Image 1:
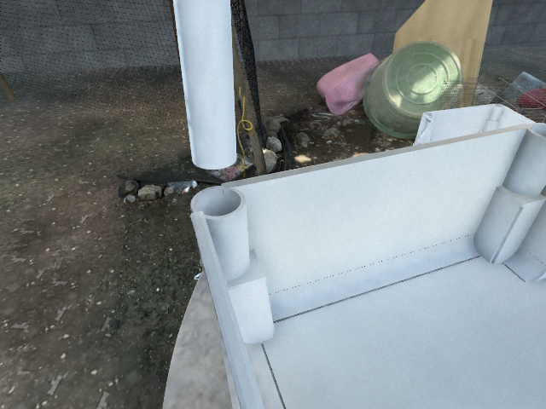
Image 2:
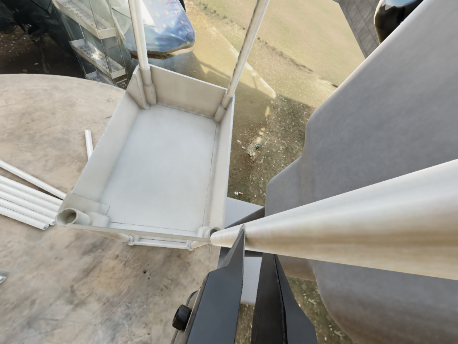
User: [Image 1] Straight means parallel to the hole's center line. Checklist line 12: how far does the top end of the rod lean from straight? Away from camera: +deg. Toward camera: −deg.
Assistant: 5°
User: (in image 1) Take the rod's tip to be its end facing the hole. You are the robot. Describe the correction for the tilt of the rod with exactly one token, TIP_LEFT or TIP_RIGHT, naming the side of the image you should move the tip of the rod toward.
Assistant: TIP_RIGHT
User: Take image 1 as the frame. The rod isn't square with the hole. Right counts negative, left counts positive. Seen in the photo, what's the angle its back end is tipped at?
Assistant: -2°
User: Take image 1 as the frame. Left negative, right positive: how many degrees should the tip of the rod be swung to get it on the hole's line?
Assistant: 2°
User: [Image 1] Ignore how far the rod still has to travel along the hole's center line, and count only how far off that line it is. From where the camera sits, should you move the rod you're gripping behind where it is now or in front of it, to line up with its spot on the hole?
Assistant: In front
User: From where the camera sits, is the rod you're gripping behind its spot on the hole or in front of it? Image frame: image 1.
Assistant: Behind
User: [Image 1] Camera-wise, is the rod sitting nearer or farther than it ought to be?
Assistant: farther
